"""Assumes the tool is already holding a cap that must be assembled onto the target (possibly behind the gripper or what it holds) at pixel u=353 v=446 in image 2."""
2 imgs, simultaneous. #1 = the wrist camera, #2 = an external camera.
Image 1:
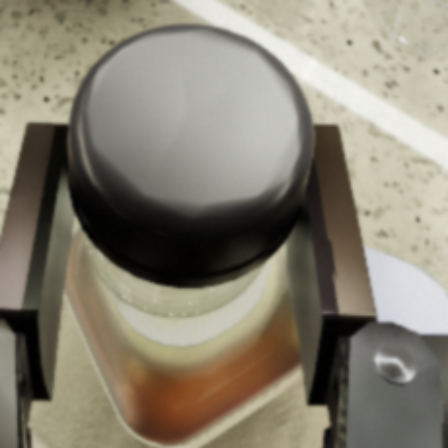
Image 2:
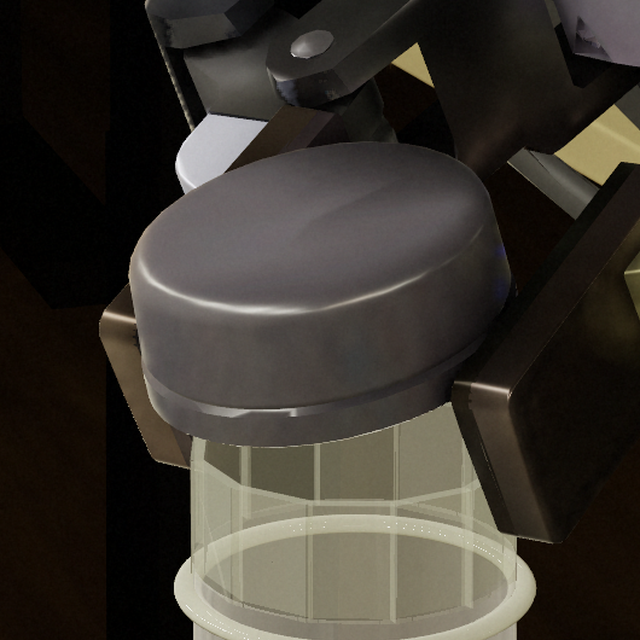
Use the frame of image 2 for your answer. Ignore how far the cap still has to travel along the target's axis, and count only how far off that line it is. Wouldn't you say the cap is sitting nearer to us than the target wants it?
No

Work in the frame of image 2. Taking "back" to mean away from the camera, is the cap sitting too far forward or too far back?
too far back

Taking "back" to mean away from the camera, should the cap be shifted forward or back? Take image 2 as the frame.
forward

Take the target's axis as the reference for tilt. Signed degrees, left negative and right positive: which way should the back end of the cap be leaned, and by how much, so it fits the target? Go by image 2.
+11°

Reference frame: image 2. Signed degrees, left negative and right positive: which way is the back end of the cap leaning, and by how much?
-11°

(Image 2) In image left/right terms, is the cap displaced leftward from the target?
Yes

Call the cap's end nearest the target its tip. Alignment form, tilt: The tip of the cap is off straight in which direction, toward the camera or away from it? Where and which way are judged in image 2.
The tip is off straight by 7° away from the camera.

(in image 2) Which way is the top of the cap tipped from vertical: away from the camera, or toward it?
toward
